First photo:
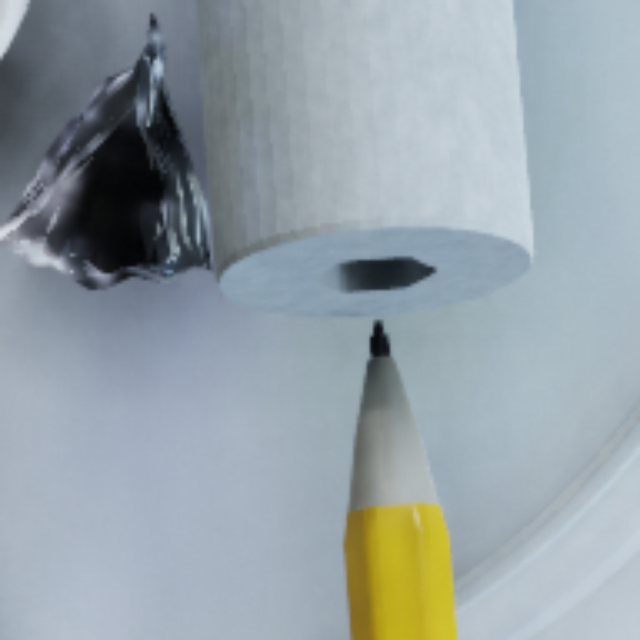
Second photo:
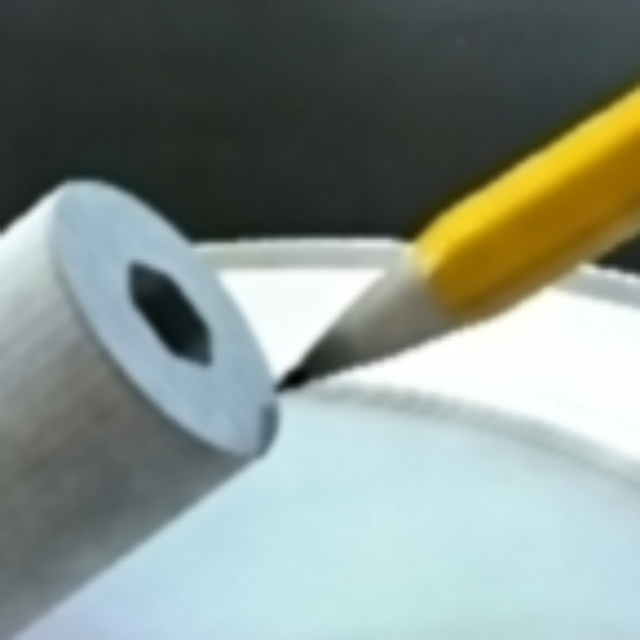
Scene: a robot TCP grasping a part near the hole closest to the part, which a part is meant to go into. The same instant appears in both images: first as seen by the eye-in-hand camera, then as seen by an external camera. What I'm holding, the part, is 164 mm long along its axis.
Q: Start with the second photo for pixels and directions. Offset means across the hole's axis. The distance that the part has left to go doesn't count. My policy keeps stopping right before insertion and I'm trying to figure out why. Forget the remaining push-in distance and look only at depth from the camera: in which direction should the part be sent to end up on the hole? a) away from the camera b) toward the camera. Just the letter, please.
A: b

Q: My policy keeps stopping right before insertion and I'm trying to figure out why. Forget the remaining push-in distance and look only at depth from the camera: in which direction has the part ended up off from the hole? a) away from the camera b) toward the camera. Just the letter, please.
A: a

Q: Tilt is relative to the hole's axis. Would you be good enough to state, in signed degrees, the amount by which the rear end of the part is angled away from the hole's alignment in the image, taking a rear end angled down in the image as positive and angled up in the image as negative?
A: +4°

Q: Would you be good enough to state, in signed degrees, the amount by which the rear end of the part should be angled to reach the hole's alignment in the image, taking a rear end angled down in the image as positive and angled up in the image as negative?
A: -4°

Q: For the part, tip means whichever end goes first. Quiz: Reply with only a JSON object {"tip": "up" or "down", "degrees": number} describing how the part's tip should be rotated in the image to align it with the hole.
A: {"tip": "down", "degrees": 4}

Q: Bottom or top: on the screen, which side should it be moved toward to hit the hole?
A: top

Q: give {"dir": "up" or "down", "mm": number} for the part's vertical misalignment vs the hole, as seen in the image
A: {"dir": "down", "mm": 8.1}

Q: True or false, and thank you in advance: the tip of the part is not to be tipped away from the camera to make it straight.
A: False

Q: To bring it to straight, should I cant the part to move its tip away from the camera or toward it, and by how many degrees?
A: Tip away from the camera, 3°
